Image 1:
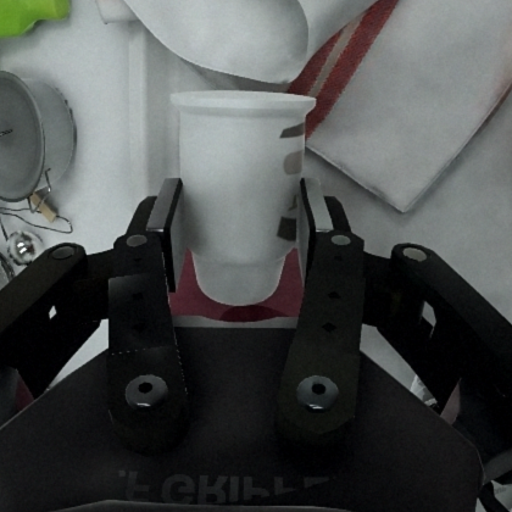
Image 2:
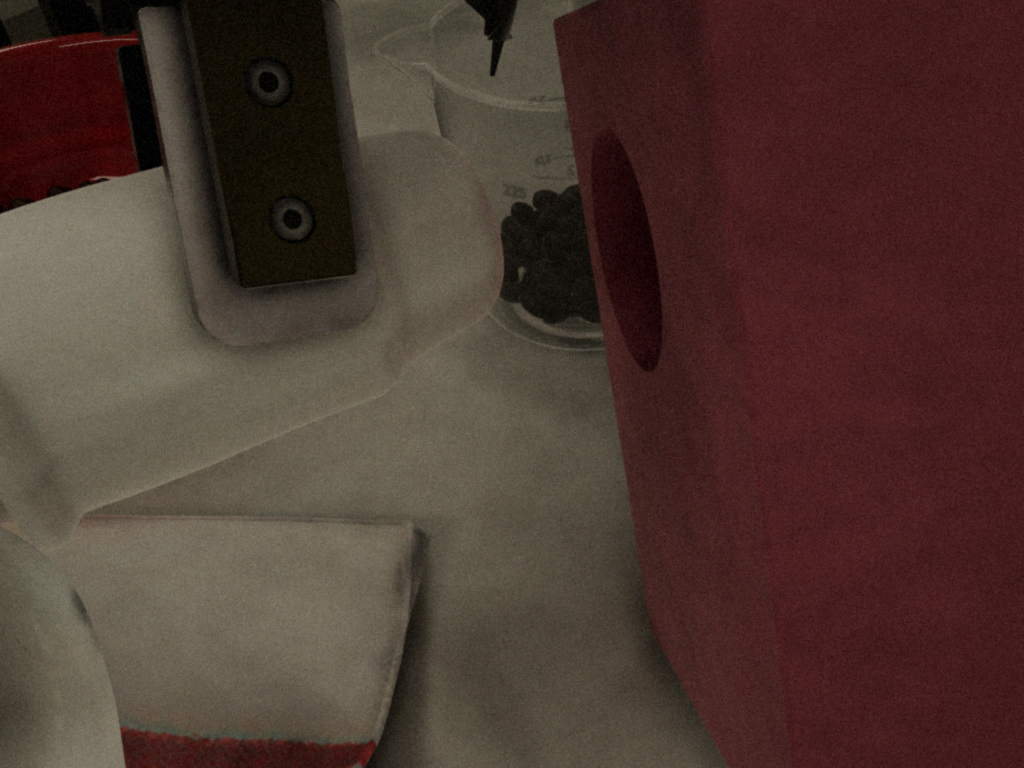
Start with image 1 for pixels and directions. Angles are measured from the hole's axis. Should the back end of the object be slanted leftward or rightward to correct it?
It should be slanted rightward.
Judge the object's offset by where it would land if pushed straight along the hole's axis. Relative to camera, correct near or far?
Far
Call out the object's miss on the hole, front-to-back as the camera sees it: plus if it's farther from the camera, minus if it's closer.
-17.5 mm
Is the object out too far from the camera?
No
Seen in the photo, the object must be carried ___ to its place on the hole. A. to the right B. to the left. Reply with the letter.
A
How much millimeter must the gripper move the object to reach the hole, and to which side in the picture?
16.4 mm to the right
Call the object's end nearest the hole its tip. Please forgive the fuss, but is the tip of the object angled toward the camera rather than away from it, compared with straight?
Yes
